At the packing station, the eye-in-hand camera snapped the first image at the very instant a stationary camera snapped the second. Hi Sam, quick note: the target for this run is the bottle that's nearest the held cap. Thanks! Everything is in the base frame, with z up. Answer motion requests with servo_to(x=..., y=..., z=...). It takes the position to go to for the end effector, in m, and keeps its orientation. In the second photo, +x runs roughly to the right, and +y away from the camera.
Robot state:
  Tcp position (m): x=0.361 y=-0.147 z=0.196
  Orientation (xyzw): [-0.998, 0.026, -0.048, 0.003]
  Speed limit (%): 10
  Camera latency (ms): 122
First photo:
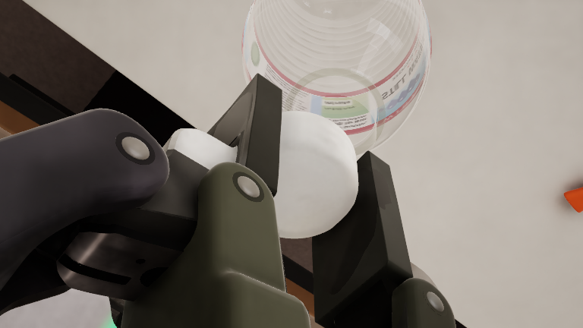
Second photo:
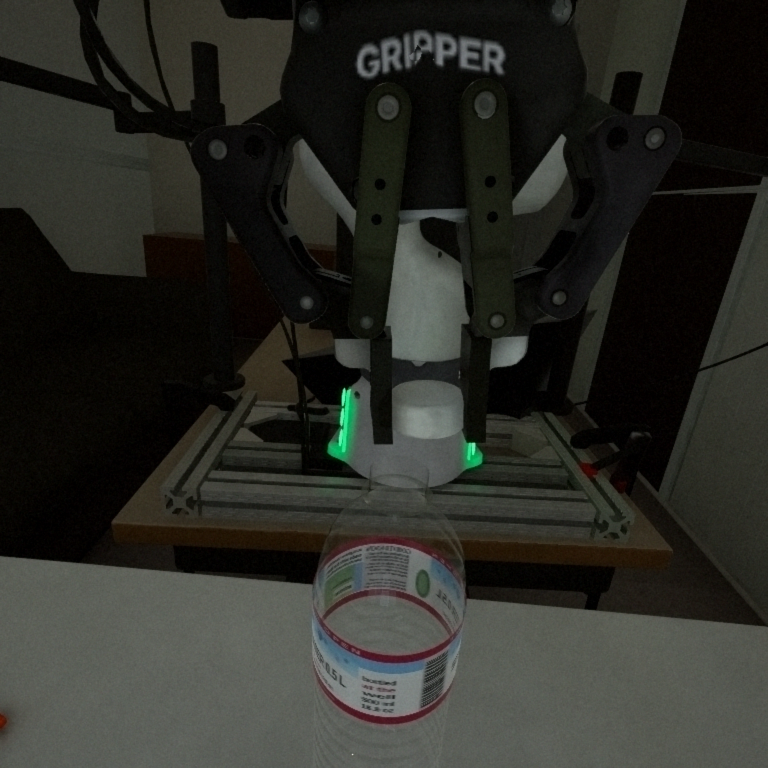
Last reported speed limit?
10%
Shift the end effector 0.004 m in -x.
servo_to(x=0.357, y=-0.147, z=0.196)
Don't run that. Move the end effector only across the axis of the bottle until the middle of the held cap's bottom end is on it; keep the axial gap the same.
servo_to(x=0.353, y=-0.150, z=0.196)
